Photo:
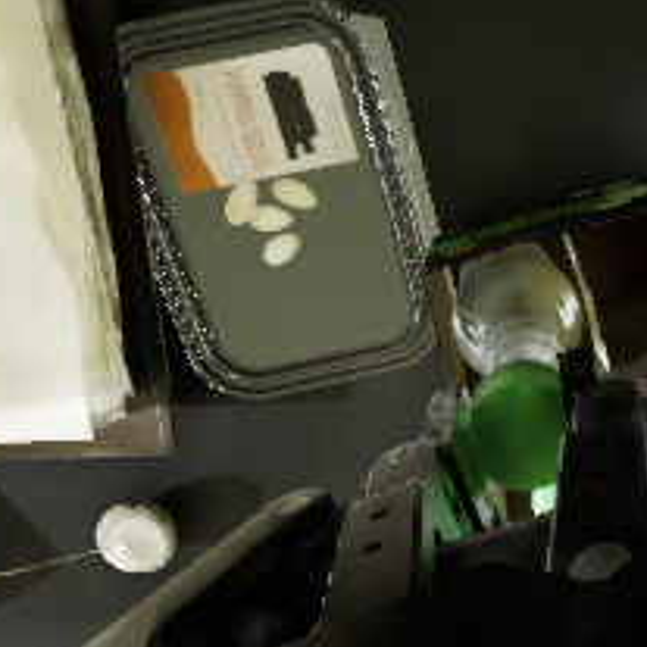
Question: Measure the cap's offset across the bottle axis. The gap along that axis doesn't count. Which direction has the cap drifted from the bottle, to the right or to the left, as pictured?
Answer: It has drifted to the left.
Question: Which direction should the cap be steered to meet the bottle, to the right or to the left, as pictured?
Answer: It should be steered to the right.
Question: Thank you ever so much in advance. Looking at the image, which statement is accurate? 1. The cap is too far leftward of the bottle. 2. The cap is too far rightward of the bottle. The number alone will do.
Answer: 1
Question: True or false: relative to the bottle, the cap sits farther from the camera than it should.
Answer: False
